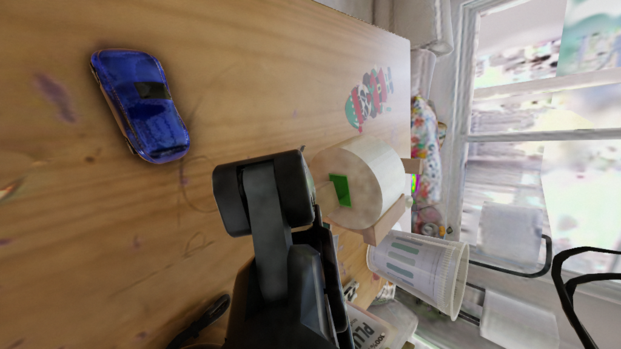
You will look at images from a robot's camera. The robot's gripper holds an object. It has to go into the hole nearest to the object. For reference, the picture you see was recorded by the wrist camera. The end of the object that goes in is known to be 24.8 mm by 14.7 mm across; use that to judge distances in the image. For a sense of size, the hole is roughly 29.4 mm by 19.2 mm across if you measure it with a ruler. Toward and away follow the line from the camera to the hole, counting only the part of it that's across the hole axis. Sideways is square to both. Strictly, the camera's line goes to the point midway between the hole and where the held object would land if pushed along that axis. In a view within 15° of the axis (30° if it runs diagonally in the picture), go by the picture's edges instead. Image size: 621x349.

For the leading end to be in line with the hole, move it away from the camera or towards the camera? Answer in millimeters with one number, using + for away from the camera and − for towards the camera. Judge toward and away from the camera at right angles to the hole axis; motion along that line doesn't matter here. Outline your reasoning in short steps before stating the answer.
Leading end at (330, 193), hole at (340, 190)
Gap along the axis ≈ 3.9 mm
Pushed straight in, it lands at (333, 191)
Its miss has a component of 6.1 px away from the camera
Scale that way ≈ 0.74 px/mm
Offset = 6.1 / 0.74 = 8.2 mm
=> -8.2

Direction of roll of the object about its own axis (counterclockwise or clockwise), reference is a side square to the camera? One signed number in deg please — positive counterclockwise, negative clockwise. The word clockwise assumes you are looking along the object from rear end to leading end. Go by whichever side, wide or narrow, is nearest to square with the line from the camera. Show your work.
Across its leading end, its midline runs from (327, 181) to (334, 205)
Square to the camera, that would run from (323, 182) to (338, 204)
So it's rolled about 25° clockwise
=> -25

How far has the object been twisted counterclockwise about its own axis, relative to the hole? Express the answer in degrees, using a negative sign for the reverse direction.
8

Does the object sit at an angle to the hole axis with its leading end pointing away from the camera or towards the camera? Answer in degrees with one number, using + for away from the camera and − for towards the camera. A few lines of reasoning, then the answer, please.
Leading end at (330, 193)
10 mm back along its center line: (324, 197)
If it were straight, that would be at (324, 197)
The difference has a component of 0.0 px towards the camera
At about 0.71 px/mm, that's 0.0 / 0.71 = 0.0 mm
Its rear end leans asin(0.0 / 10) = 0° that way
=> 0
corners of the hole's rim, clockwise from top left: (329, 174), (346, 176), (351, 206), (334, 202)
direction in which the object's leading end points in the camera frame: [0.68, -0.35, 0.64]
